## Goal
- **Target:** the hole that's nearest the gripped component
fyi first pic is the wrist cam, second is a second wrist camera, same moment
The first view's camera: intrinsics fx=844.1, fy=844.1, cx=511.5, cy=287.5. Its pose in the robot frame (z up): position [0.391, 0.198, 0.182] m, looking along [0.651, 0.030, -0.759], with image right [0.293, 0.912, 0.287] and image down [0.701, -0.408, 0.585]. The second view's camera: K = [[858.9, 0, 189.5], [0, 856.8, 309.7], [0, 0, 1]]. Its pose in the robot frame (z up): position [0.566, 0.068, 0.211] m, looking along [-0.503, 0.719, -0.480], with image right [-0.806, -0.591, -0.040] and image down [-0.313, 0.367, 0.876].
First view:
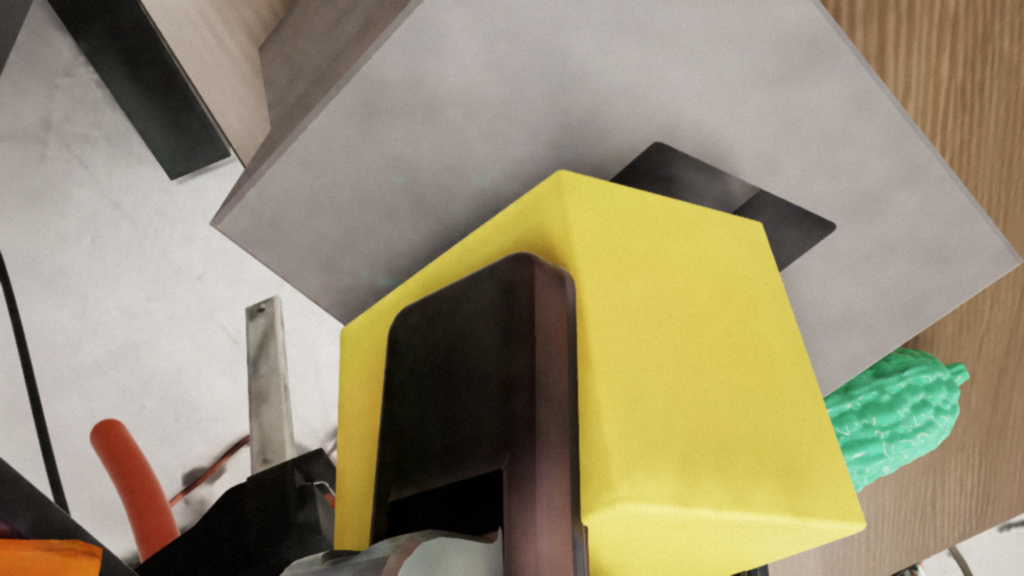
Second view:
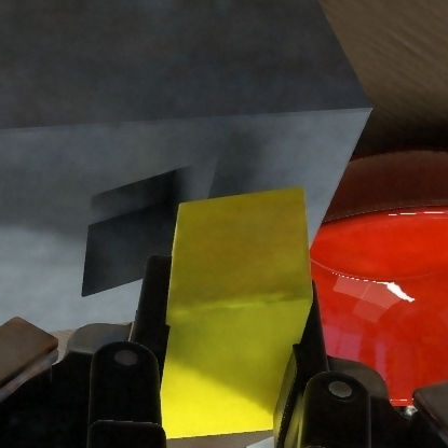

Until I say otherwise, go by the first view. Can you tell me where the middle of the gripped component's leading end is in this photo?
(542, 278)

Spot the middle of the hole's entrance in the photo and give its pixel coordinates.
(639, 275)

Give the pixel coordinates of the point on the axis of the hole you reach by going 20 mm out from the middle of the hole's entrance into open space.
(662, 355)

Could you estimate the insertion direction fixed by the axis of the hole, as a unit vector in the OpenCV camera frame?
[-0.02, -0.51, 0.86]

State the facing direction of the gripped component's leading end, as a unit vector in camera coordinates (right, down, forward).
[-0.11, -0.81, 0.58]

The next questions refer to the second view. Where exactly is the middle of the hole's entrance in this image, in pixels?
(144, 232)

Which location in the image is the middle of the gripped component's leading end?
(227, 261)

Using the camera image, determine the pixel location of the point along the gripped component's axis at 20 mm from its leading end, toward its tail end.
(224, 318)

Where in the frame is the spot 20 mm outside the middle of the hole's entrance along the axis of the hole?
(163, 298)

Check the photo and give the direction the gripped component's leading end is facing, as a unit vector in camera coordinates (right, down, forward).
[0.07, -0.67, 0.74]

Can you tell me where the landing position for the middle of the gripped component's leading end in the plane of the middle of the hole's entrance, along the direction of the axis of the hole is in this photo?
(211, 214)

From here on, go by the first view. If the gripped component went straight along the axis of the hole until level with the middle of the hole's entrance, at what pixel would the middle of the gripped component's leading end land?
(537, 225)

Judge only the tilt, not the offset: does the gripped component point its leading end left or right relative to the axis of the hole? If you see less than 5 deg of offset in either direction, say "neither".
neither

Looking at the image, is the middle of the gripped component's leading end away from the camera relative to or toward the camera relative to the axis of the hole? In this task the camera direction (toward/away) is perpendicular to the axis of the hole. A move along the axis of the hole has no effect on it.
Toward

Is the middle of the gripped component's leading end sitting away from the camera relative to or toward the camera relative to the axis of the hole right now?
Toward

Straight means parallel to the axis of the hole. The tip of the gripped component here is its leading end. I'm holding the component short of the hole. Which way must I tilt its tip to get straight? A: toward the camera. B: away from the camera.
B

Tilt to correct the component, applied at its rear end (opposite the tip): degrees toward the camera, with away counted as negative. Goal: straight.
24.1°
